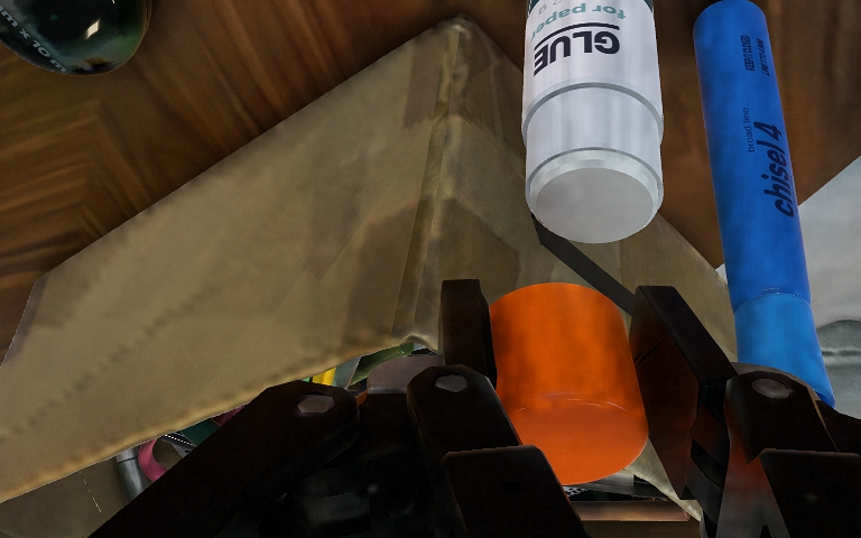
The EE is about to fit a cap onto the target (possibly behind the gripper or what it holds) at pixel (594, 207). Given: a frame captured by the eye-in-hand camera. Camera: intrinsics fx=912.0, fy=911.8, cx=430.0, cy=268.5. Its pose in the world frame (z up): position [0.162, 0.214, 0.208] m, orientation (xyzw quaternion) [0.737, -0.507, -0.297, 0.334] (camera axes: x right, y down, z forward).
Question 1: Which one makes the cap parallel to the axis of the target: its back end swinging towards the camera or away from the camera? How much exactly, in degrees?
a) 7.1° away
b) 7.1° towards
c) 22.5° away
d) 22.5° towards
a

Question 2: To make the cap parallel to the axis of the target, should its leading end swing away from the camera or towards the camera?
towards

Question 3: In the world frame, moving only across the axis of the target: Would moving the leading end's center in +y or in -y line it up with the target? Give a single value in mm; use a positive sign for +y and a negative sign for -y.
0

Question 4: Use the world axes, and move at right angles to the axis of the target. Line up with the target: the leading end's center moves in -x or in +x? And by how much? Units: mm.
+x, 20 mm

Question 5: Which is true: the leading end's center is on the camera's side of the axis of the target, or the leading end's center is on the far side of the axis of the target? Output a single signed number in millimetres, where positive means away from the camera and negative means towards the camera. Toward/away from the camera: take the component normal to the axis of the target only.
18

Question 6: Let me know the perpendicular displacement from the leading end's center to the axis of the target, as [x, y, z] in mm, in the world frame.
[19.9, 0.4, 0.0]

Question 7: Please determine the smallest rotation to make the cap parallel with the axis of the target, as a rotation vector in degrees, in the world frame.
[-3, -9, 0]

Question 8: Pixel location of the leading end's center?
[549, 331]

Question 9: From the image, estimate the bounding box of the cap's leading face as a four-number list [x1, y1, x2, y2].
[476, 281, 624, 376]

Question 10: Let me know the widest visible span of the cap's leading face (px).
149 px

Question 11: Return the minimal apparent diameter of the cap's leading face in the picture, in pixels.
95 px

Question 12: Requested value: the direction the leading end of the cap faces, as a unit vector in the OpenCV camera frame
[-0.01, -0.71, 0.71]

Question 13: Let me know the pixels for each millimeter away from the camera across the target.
3.7

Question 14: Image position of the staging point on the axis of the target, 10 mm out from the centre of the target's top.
[595, 251]

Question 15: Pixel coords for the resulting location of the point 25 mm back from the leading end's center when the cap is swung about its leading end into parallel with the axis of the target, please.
[546, 454]

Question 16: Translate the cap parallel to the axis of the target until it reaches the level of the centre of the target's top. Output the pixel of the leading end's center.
[551, 269]
